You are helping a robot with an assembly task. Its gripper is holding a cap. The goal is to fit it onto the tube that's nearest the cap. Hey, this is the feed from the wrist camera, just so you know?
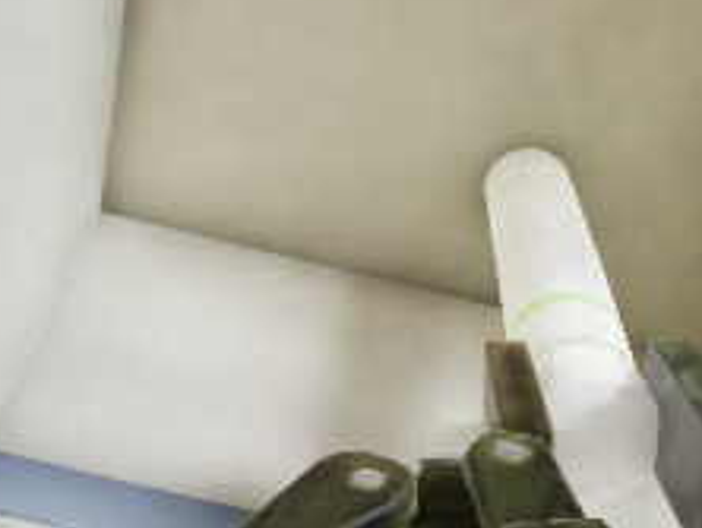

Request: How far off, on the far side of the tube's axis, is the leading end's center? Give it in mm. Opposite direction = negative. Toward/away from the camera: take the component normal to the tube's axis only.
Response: -2.8
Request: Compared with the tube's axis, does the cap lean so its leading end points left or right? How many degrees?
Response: left, 3°
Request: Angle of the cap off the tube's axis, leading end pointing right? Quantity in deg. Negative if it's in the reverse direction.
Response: -3
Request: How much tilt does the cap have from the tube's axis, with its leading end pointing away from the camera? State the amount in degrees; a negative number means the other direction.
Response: 13
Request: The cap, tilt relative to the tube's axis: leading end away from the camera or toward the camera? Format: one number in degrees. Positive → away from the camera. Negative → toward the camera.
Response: 13
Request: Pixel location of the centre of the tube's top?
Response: (575, 384)
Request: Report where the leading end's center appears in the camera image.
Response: (578, 406)
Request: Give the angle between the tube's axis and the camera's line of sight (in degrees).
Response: 36°
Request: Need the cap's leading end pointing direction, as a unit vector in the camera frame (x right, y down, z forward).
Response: [0.01, -0.27, 0.96]
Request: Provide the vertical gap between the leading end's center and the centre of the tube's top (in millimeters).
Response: 10.6 mm
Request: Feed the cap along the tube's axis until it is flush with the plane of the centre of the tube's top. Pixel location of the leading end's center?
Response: (570, 373)
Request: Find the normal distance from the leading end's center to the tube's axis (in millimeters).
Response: 2.8 mm
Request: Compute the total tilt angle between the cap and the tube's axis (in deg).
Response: 13°
